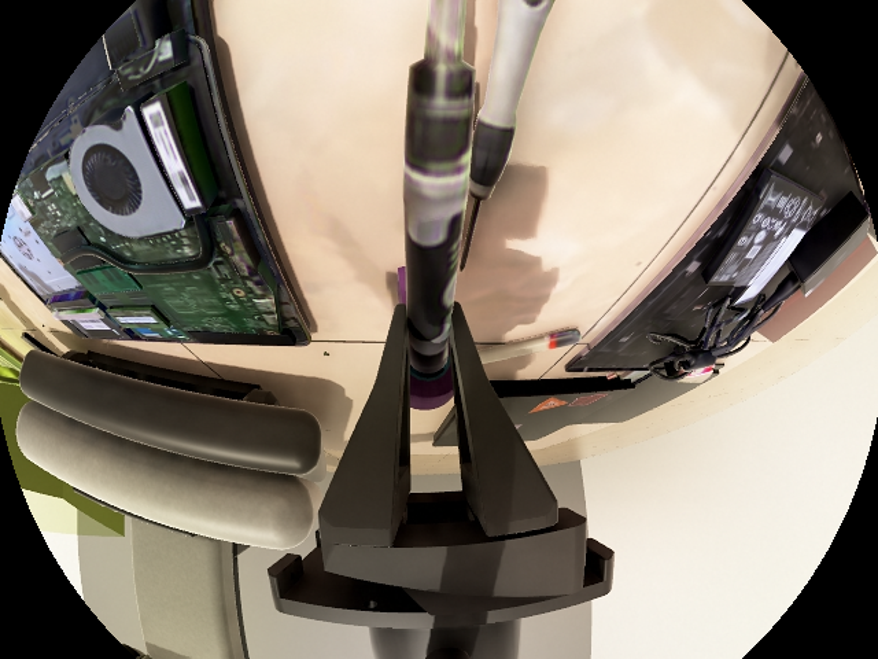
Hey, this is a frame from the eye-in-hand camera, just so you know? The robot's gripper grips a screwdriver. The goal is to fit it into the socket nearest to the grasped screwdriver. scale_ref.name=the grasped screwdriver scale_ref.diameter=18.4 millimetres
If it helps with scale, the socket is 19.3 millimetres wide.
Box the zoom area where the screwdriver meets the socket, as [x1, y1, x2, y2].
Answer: [370, 240, 510, 380]
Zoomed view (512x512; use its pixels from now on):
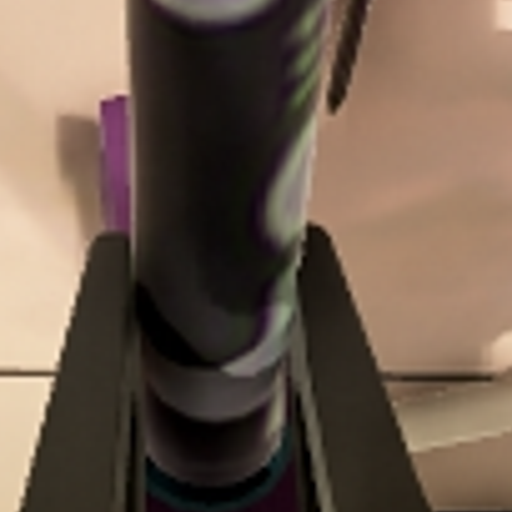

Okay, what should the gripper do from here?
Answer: Swing the screwdriver's back end 4° right, pivoting on its leading end. Then slide it straight in.
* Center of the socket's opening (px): (207, 434)
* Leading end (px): (210, 423)
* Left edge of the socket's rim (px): (132, 418)
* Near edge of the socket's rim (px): (193, 503)
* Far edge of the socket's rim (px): (220, 368)
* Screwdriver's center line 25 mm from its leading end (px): (214, 323)
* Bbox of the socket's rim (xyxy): [132, 368, 281, 503]
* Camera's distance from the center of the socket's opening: 14.6 cm
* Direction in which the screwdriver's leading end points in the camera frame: [-0.05, 0.51, 0.86]
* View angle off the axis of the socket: 25°
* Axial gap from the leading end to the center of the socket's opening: 3 mm
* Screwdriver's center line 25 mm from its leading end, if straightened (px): (230, 325)
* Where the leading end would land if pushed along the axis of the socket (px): (208, 434)
